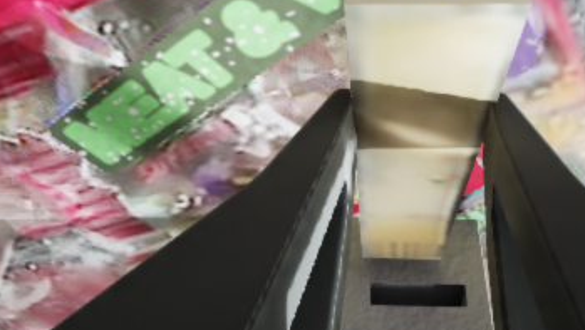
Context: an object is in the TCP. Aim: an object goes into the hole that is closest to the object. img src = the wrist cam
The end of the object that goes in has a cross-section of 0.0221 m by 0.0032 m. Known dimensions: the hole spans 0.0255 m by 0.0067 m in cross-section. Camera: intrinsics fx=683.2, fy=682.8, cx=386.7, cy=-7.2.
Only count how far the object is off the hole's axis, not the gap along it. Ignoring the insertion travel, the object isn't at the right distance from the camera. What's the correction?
Bring it closer to the camera.

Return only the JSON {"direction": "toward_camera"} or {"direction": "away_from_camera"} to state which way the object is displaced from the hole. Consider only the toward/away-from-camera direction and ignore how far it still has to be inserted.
{"direction": "away_from_camera"}

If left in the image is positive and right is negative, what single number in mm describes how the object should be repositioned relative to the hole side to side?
-5.6 mm

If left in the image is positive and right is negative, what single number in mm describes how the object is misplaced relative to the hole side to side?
+5.6 mm

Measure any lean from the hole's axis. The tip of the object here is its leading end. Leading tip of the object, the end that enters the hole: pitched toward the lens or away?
Away
